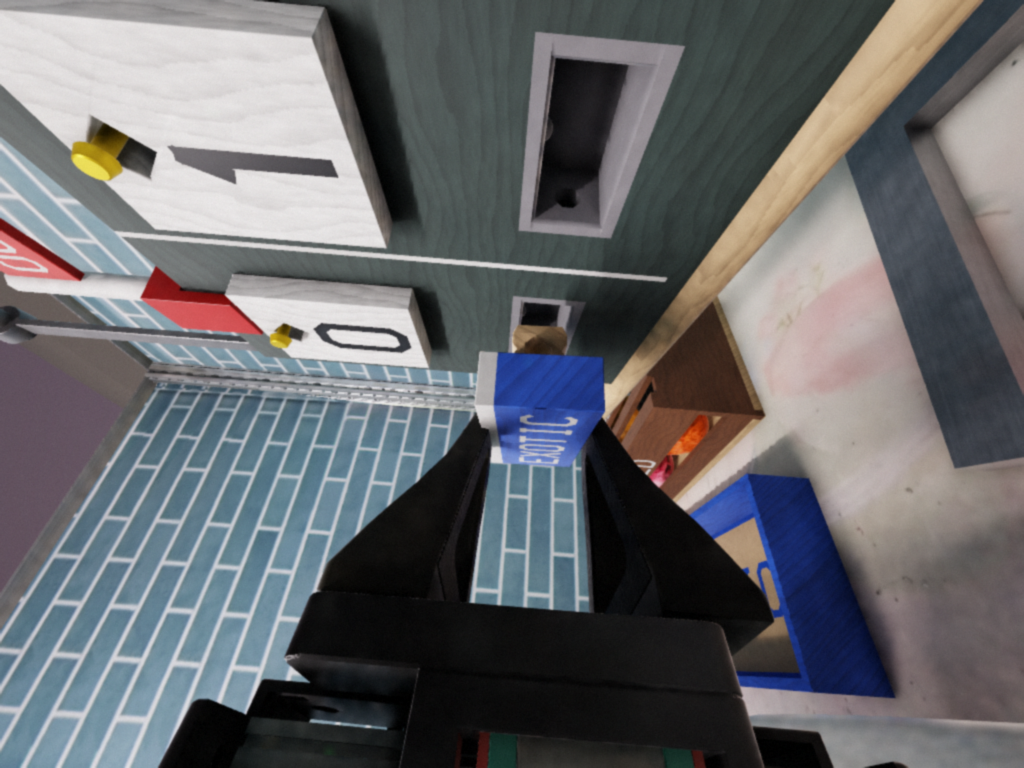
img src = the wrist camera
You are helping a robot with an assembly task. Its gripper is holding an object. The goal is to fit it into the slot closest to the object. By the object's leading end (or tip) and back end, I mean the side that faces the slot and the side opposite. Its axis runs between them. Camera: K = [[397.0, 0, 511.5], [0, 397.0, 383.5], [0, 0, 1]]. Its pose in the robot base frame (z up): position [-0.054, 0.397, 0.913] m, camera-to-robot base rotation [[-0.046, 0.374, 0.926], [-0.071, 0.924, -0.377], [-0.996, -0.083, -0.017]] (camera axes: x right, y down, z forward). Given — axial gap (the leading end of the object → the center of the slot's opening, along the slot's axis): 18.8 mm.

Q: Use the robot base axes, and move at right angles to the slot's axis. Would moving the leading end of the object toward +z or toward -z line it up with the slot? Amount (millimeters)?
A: 3.1 mm -z

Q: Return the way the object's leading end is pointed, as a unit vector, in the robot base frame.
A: [0.01, -1.00, 0.01]

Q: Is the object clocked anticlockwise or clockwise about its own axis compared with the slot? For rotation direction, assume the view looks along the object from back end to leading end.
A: Anticlockwise

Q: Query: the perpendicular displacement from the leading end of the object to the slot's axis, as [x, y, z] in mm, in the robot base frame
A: [17.8, 0.0, -3.1]

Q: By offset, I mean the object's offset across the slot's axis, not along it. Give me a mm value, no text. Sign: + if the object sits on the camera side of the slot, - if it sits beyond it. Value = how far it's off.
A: 18.0

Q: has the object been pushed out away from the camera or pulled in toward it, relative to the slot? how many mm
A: pulled in toward the camera, 18.0 mm
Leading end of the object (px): [537, 351]
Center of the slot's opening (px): [541, 331]
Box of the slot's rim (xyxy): [516, 302, 573, 354]
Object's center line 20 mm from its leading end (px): [535, 400]
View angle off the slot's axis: 60 deg
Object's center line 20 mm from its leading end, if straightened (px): [535, 400]
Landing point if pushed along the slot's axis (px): [539, 308]
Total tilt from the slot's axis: 0 deg
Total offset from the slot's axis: 18.0 mm
